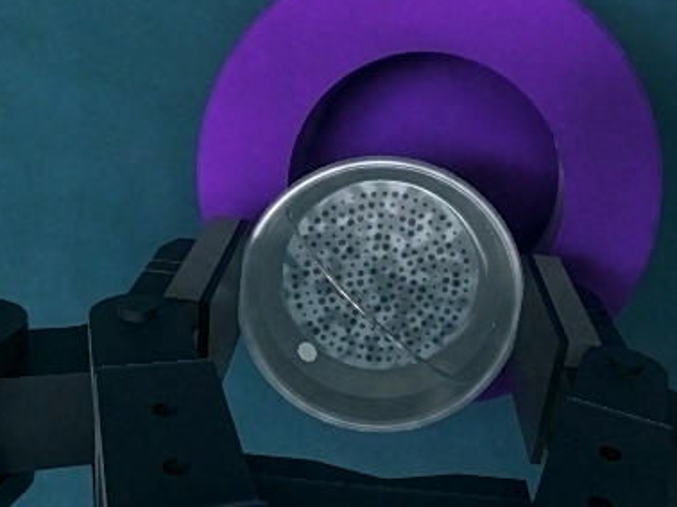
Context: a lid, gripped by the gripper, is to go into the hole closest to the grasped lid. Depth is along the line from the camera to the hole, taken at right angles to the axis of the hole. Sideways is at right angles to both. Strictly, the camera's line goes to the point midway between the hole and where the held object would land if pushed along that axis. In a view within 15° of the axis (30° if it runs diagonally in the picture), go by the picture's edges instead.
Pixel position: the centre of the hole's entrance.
[424, 195]
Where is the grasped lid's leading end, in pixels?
[381, 277]
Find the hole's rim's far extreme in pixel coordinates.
[370, 312]
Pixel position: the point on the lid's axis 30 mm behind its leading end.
[382, 328]
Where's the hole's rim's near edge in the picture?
[484, 65]
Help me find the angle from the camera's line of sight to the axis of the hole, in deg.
13°
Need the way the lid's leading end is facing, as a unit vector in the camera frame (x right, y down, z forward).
[-0.07, -0.26, 0.96]
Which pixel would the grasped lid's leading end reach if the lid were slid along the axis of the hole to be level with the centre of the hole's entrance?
[383, 273]
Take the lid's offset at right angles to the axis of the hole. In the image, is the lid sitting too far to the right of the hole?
No
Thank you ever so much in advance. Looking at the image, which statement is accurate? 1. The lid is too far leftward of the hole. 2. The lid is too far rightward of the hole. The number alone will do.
1
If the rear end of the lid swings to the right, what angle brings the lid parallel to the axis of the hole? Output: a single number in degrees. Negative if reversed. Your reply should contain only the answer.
-7
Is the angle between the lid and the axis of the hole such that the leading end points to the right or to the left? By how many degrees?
left, 7°
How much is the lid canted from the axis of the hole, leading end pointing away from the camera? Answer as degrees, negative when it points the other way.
5
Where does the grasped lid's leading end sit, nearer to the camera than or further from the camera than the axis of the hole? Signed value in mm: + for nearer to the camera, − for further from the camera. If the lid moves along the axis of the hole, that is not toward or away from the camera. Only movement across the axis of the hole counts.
-18
